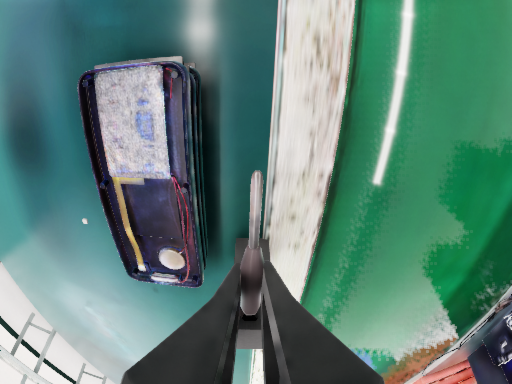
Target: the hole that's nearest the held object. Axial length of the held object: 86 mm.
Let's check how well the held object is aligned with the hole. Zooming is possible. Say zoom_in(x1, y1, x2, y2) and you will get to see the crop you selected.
zoom_in(200, 250, 300, 350)
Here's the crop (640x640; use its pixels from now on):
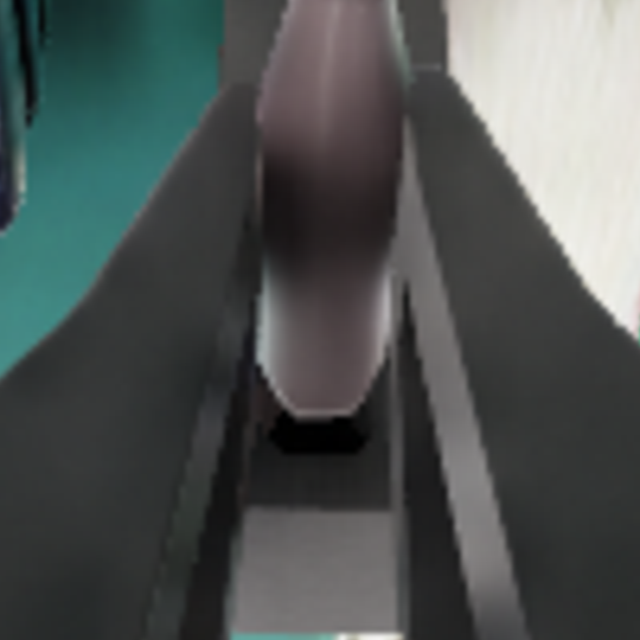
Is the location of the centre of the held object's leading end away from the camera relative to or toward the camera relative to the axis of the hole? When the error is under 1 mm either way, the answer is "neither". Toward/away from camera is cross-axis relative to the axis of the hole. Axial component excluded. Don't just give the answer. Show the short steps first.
Leading end at (320, 378), hole at (318, 404)
Gap along the axis ≈ 3.5 mm
Pushed straight in, it lands at (319, 399)
Its miss has a component of 4.5 px away from the camera
Scale that way ≈ 9.67 px/mm
Offset = 4.5 / 9.67 = 0.5 mm
So: neither
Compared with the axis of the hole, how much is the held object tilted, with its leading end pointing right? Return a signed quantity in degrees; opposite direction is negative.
0
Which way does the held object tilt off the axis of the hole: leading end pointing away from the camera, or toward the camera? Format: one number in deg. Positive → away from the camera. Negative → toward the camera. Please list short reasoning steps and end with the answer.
If it were straight, the held object would be seen about 32° from end-on
It's seen about 27° from end-on
Its tail end leans 32 - 27 = 5° toward the camera, so its leading end points away from the camera
So: +5
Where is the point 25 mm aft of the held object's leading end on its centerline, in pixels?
(329, 225)
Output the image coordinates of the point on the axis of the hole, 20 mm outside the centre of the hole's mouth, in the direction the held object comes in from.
(326, 270)
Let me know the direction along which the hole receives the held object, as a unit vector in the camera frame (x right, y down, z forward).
[-0.05, 0.85, 0.52]
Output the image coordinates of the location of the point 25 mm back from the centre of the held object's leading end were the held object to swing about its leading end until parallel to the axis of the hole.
(331, 197)
